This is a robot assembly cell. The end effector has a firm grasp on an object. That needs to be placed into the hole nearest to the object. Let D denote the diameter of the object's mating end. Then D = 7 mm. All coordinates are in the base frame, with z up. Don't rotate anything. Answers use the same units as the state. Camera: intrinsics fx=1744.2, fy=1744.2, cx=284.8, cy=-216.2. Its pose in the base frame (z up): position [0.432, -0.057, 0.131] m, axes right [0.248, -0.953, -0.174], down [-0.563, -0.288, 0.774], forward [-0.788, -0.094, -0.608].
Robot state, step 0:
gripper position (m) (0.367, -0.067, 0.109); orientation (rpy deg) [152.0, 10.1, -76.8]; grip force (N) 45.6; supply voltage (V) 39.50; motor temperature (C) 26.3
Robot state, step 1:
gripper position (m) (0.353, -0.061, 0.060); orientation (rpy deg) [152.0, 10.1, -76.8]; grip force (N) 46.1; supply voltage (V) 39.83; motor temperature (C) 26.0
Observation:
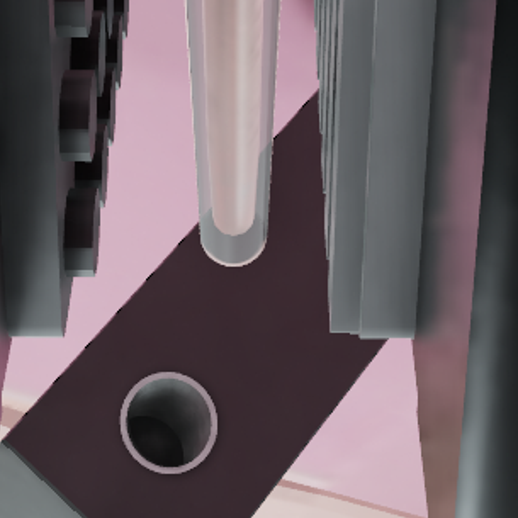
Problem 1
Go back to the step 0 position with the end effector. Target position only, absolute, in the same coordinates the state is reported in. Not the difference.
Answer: (0.367, -0.067, 0.109)
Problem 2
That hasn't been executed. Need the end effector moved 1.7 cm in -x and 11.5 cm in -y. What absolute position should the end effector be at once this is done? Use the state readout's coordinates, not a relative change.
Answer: (0.336, -0.176, 0.060)
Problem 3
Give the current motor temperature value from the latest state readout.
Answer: 26.0 C
